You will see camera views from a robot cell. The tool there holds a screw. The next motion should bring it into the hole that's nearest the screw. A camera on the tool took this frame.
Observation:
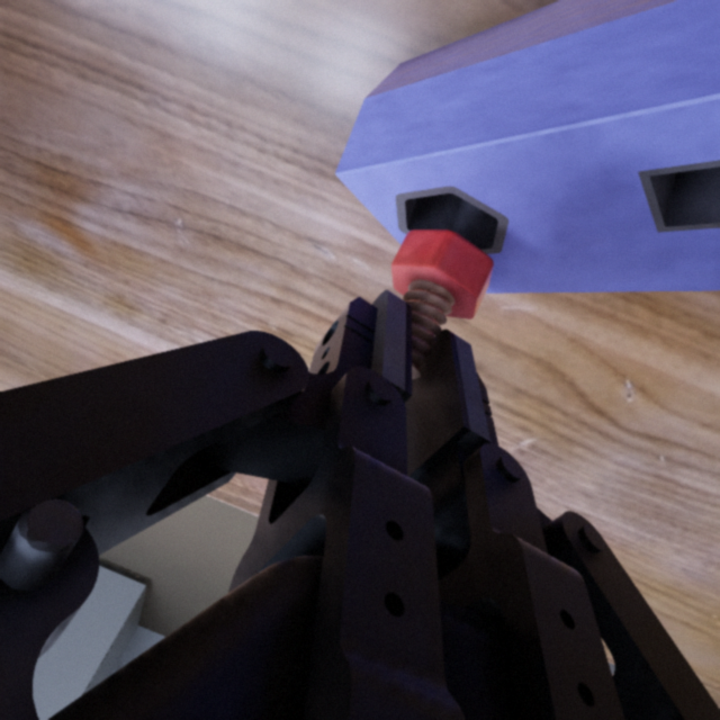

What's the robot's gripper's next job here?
Swing the screw's rear end 7.9 degrees to the right, pivoting on its leading end. Shift the screw 2.6 mm to the left. Then slide it straight in.
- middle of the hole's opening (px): [449, 224]
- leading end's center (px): [451, 253]
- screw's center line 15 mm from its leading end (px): [427, 303]
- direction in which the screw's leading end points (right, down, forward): [0.44, -0.86, 0.26]
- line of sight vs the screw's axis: 61.1 degrees
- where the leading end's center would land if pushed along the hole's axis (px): [459, 227]
